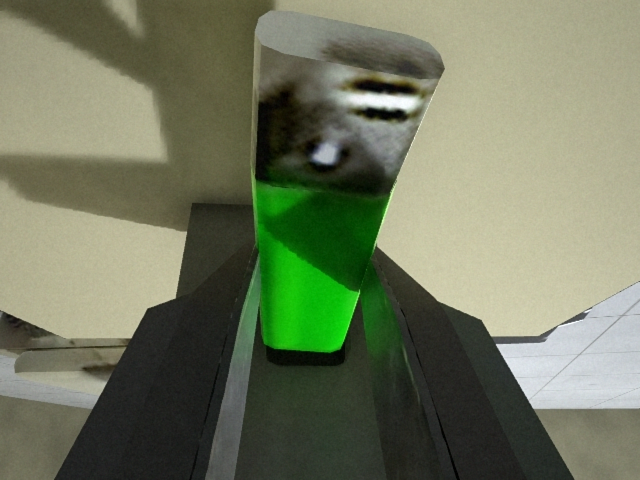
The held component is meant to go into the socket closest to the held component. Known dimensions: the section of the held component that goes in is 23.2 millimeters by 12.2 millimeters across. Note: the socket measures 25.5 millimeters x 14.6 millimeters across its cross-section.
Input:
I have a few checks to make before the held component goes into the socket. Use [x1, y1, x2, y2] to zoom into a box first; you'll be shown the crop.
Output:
[130, 70, 480, 420]
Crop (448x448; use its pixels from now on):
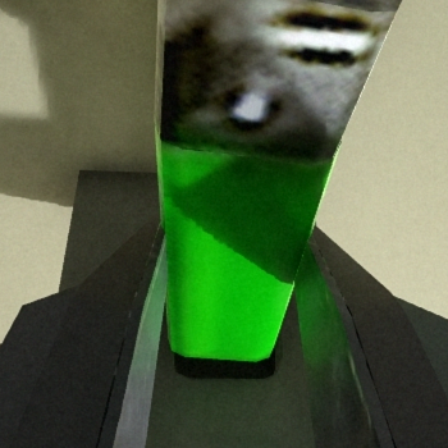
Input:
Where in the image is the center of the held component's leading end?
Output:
(221, 333)
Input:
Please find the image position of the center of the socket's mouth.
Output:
(227, 346)
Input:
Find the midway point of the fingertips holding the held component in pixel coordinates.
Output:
(232, 230)
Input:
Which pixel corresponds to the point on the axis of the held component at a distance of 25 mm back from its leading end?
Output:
(231, 271)
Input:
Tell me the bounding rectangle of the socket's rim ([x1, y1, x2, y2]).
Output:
[171, 315, 282, 378]
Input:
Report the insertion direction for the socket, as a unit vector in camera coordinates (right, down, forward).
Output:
[-0.07, 0.47, 0.88]
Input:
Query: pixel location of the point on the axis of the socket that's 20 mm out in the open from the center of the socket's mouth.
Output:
(232, 320)
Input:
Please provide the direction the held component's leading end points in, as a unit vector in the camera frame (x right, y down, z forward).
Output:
[-0.10, 0.63, 0.77]
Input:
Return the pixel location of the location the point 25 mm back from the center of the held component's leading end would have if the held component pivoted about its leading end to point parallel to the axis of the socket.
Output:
(227, 294)
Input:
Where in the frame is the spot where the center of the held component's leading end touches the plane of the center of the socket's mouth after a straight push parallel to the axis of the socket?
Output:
(220, 342)
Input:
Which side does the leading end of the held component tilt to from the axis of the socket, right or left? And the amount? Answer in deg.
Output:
2° left
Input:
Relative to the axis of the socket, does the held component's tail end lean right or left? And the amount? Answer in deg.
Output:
2° right
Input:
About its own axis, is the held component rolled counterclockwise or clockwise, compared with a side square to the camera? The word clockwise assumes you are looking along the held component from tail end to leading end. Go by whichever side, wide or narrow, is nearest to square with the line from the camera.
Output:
Counterclockwise
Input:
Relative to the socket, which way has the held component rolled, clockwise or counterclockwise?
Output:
Clockwise
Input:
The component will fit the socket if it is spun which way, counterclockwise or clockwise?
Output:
counterclockwise
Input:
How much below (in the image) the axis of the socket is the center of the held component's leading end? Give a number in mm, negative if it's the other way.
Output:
-0.9
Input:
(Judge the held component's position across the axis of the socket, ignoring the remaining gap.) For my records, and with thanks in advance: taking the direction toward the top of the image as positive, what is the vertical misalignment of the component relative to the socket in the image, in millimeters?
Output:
+0.9 mm
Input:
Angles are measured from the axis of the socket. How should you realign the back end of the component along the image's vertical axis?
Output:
Tilt it down
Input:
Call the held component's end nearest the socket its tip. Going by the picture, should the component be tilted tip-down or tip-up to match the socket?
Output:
tip-up
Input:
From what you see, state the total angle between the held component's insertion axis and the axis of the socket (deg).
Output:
11
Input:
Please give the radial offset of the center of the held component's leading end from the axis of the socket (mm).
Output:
1.9
